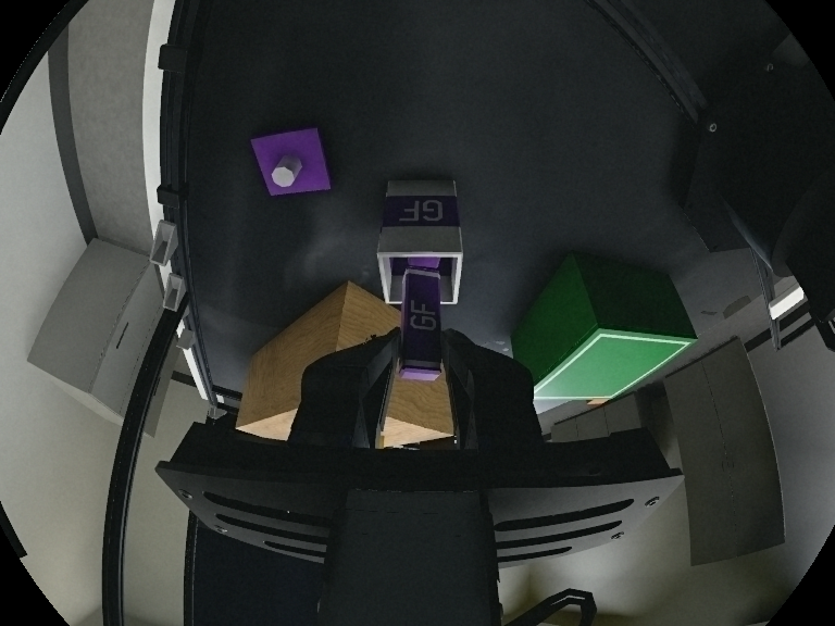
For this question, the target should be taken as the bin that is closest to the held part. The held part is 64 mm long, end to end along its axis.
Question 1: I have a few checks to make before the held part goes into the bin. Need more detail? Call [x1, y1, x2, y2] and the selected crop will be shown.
[330, 180, 530, 380]
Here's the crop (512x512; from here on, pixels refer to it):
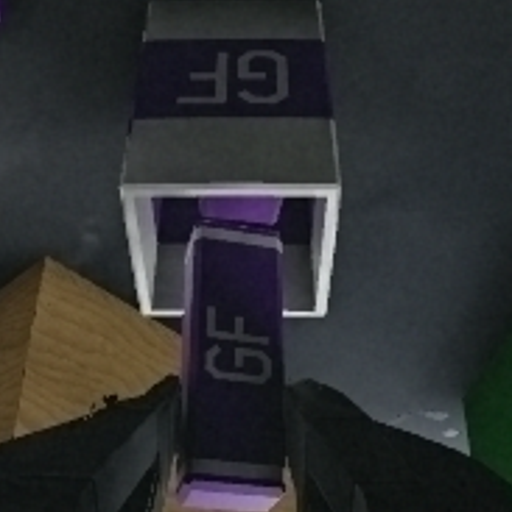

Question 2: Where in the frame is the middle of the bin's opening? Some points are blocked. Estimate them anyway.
(231, 258)

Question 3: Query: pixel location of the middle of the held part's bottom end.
(233, 238)

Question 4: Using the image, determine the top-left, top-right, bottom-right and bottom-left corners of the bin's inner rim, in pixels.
(132, 196), (328, 196), (315, 311), (150, 311)

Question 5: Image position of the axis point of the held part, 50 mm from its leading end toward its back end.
(230, 436)

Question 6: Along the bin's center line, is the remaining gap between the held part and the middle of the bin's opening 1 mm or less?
No

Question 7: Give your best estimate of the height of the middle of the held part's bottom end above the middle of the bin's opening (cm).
0.4 cm

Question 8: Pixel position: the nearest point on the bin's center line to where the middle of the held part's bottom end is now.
(231, 269)

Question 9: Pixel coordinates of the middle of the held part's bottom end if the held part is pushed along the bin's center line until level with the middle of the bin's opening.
(233, 226)

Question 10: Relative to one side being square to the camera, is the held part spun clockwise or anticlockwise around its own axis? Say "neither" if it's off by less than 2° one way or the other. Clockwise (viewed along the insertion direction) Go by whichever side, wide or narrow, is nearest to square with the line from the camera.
Clockwise

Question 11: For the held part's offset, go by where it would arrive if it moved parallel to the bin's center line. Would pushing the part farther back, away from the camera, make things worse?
No

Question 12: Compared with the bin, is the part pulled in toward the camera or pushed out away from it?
Pulled in

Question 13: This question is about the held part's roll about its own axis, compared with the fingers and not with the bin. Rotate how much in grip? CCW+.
+14°

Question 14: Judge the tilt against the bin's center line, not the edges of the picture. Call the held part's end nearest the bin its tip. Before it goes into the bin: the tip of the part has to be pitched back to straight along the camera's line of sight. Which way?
Away from the lens

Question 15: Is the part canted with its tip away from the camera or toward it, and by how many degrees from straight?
Tip toward the camera, 5°

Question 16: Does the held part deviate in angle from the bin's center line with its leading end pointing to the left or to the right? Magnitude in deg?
0°

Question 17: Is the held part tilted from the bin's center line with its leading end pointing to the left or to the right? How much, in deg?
0°
